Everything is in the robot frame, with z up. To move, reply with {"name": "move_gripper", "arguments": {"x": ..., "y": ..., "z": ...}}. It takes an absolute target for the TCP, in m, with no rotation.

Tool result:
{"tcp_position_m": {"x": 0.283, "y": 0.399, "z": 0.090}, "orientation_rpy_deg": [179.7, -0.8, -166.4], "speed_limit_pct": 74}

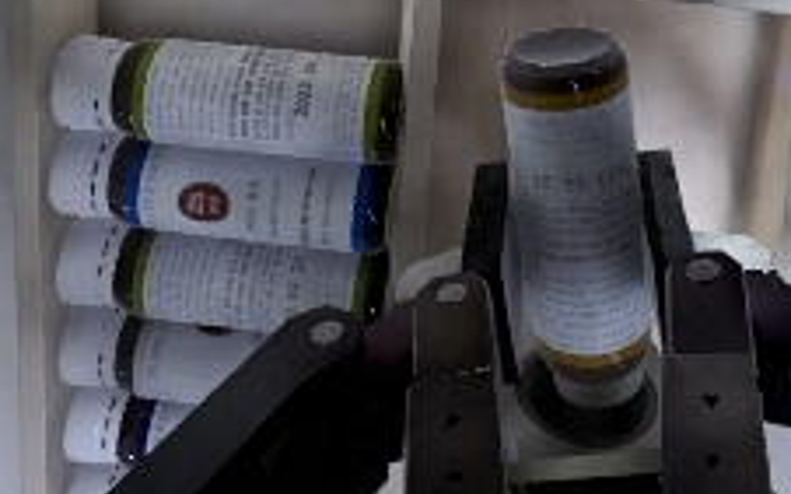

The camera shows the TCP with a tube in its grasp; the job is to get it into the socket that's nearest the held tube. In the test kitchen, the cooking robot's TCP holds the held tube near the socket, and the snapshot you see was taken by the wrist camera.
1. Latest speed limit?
74%
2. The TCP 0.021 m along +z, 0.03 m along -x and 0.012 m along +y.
{"name": "move_gripper", "arguments": {"x": 0.253, "y": 0.411, "z": 0.111}}
